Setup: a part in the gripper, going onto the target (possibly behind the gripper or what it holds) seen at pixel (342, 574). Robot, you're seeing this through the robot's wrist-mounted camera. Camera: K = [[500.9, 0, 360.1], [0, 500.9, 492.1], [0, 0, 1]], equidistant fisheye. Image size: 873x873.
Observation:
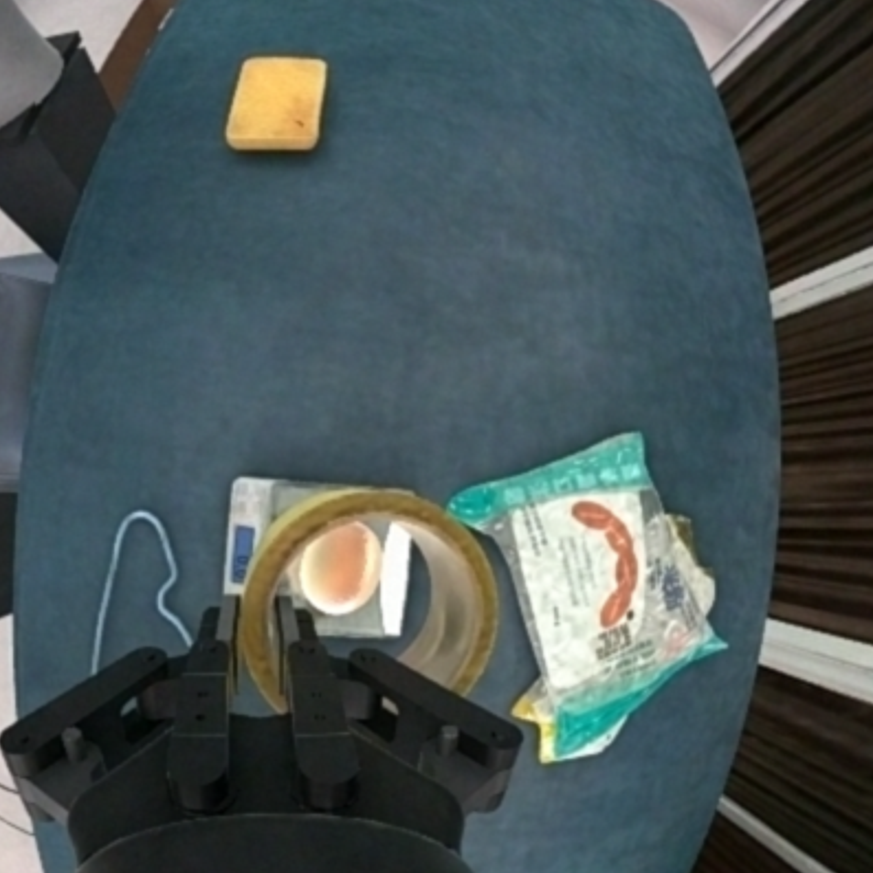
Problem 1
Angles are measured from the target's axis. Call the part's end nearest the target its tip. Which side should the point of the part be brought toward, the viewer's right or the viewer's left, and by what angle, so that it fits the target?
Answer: The viewer's right, 6.8°

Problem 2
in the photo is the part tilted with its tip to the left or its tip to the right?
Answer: left

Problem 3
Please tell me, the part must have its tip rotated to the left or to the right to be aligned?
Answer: To the right.

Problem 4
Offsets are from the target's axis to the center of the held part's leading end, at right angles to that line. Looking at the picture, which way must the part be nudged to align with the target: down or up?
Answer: Up

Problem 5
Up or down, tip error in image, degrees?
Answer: Up 2.1°

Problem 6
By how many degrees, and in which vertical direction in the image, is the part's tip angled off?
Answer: 2.1° up

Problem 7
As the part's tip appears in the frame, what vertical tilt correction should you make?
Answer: Tip tilted down
